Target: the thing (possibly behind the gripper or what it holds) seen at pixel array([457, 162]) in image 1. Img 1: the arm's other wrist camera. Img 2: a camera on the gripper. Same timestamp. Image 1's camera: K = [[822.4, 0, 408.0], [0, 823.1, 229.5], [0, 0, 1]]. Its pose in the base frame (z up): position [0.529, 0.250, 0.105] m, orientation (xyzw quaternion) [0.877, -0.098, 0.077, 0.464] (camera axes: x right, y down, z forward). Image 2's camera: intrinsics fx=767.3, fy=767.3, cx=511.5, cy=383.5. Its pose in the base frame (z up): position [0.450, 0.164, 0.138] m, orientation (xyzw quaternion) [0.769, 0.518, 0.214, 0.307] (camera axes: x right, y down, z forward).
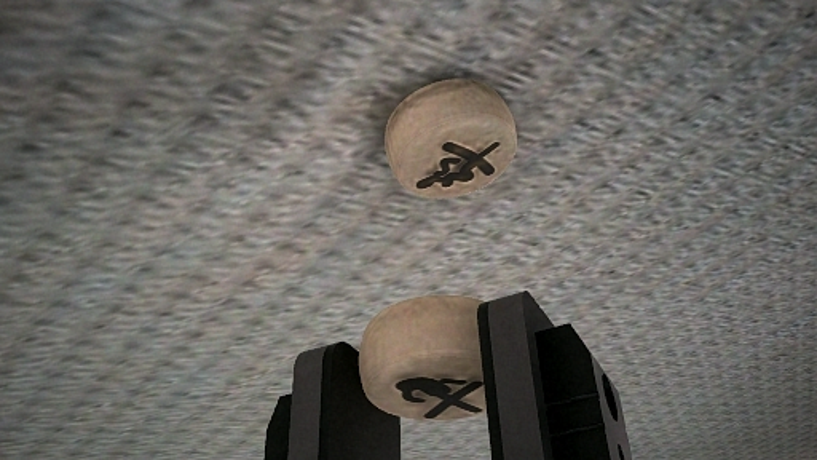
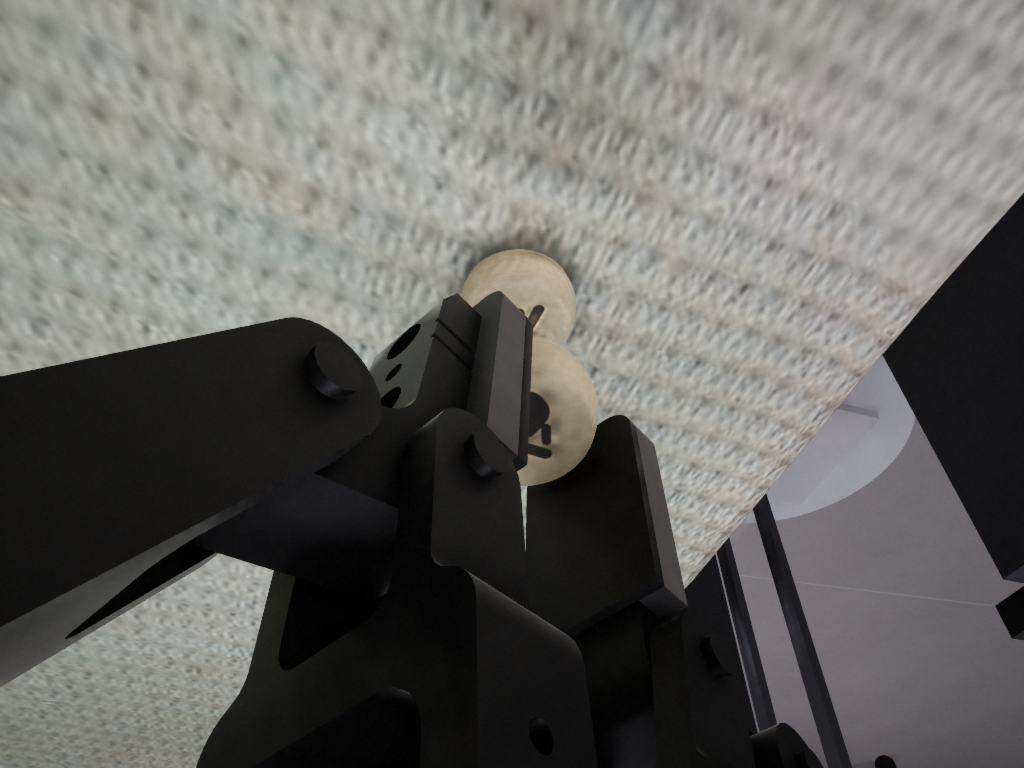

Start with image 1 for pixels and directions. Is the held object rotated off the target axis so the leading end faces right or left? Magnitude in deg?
right, 11 degrees
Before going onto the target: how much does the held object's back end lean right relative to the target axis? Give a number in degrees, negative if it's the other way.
-11
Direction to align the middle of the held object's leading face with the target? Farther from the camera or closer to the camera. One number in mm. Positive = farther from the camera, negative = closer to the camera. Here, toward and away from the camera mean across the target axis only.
+6.0
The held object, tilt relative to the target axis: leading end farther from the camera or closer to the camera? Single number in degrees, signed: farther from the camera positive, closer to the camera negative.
+3
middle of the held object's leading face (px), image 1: [438, 329]
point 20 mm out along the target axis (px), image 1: [487, 248]
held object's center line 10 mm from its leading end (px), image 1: [441, 388]
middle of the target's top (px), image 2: [518, 322]
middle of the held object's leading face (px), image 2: [521, 393]
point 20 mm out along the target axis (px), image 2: [520, 387]
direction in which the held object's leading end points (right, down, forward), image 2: [0.03, -0.54, 0.84]
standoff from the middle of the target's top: 35.3 mm
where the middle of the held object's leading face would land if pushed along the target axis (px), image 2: [517, 270]
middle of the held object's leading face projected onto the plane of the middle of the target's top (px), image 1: [390, 162]
